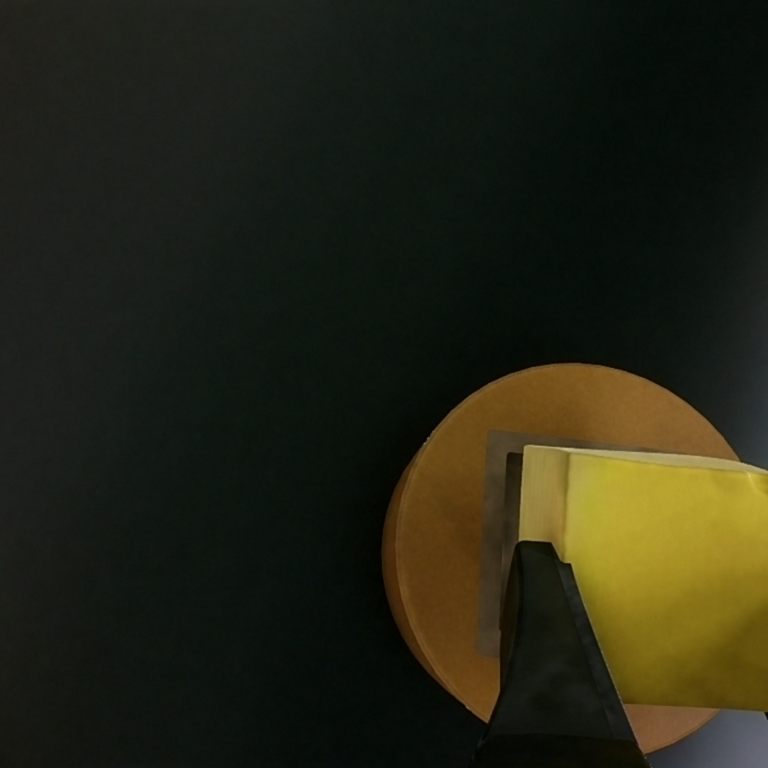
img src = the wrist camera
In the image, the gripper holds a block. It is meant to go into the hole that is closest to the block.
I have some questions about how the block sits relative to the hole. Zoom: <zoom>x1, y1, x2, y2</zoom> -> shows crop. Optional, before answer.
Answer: <zoom>438, 380, 768, 710</zoom>
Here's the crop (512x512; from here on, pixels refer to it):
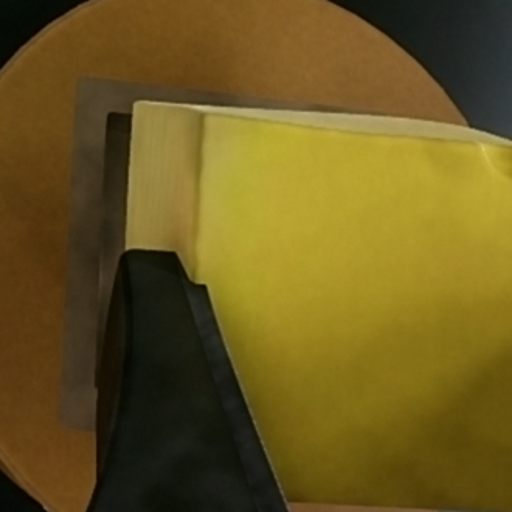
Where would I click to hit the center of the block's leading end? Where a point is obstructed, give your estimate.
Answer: (265, 251)
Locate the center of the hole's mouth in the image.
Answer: (233, 261)
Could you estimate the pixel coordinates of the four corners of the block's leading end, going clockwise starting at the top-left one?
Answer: (131, 100), (414, 116), (401, 405), (117, 388)
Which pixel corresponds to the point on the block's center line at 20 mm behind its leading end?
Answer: (321, 288)
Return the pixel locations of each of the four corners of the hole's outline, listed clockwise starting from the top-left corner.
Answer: (105, 112), (361, 136), (367, 418), (94, 396)
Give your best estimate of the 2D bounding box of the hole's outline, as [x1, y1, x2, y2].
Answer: [94, 112, 367, 418]
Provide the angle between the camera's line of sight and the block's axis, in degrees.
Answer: 19 degrees
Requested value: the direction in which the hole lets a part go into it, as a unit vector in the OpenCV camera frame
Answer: [-0.08, 0.25, 0.96]
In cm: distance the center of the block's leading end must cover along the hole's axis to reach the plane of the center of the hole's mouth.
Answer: 1.75 cm
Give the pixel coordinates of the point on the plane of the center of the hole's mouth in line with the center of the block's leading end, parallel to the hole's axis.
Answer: (217, 258)
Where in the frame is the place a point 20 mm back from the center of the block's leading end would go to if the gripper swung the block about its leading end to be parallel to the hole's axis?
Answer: (338, 242)
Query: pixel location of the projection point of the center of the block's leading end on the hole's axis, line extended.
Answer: (284, 255)
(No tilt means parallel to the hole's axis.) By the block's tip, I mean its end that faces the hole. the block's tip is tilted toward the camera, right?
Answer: no
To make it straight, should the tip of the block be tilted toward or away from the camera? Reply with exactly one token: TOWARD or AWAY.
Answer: TOWARD
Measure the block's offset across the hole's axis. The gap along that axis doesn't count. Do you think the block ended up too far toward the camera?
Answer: Yes
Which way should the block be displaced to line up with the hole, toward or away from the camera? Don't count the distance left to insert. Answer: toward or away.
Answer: away
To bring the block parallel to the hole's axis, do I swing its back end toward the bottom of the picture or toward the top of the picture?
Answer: up
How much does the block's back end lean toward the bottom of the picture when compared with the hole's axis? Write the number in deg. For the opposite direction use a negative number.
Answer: 12
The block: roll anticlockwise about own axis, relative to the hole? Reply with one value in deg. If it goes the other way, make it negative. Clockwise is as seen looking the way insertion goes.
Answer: 2
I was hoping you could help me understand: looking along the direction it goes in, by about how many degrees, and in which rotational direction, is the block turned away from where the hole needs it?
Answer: 2° counterclockwise
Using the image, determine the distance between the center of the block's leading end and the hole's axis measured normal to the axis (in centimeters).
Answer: 0.23 cm
